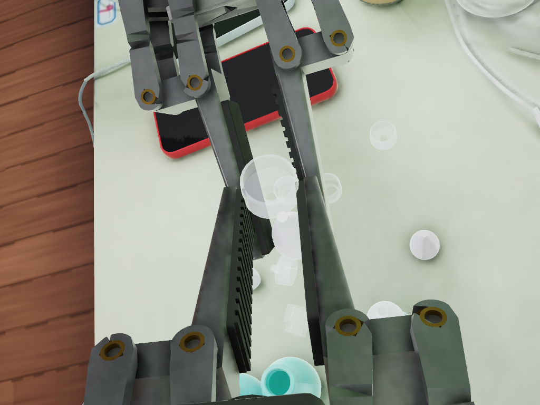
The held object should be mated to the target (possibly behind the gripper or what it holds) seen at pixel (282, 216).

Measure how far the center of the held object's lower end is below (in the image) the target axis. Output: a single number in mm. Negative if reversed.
0
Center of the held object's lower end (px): (272, 199)
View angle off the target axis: 26 deg
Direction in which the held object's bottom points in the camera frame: [0.08, 0.39, 0.91]
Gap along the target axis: 17 mm
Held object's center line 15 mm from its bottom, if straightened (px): (260, 182)
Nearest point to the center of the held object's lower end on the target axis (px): (270, 199)
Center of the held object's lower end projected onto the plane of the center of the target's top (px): (283, 216)
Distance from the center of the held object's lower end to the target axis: 1 mm
